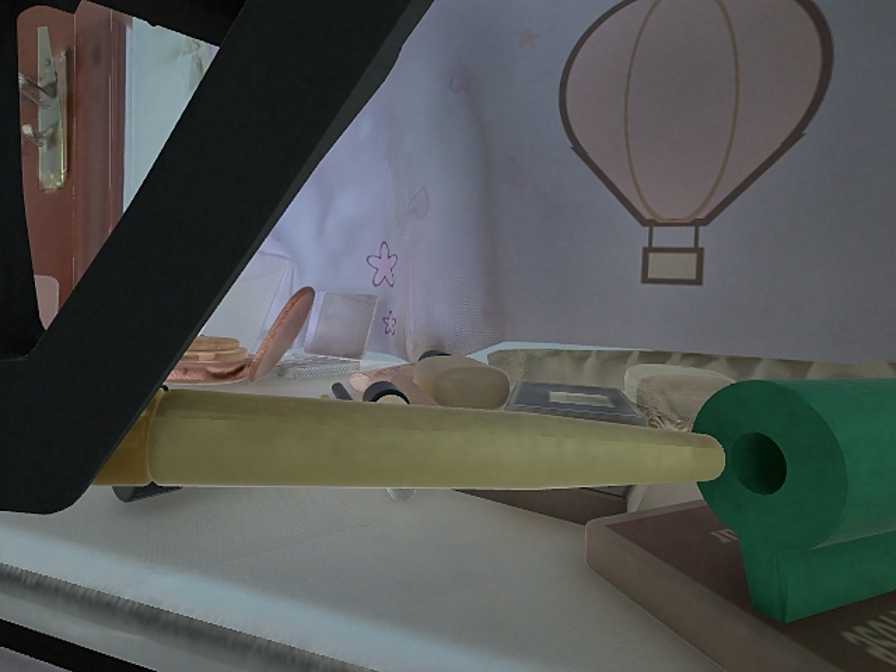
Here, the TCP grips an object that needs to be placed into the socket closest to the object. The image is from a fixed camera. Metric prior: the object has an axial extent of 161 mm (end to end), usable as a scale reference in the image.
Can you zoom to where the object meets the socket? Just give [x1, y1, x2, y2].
[500, 230, 830, 560]
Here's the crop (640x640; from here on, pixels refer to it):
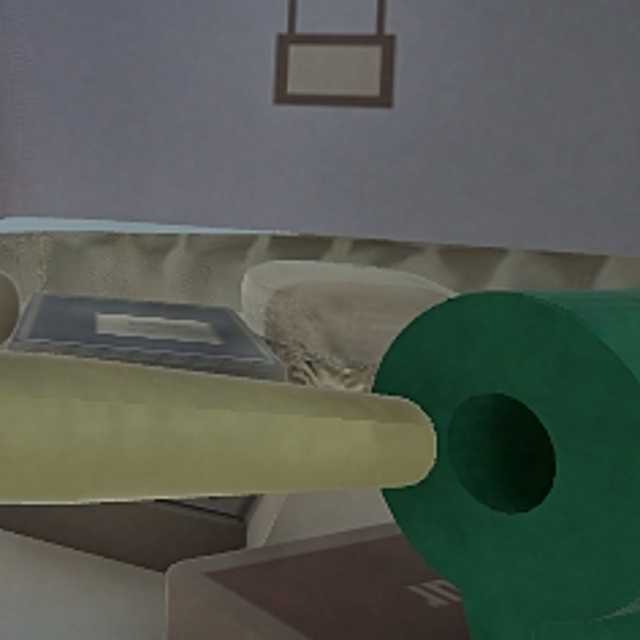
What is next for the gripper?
Tilt the object's back end 6° down in the image and 3° towards the camera, pivoting on its leading end. Move the object 0.2 cm down in the image and 0.2 cm away from the camera. Then push it straight in.
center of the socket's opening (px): (498, 452)
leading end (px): (410, 441)
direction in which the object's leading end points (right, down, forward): [0.95, 0.10, 0.31]
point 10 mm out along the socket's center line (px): (418, 461)
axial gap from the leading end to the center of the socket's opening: 1.2 cm
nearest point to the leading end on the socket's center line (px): (398, 463)
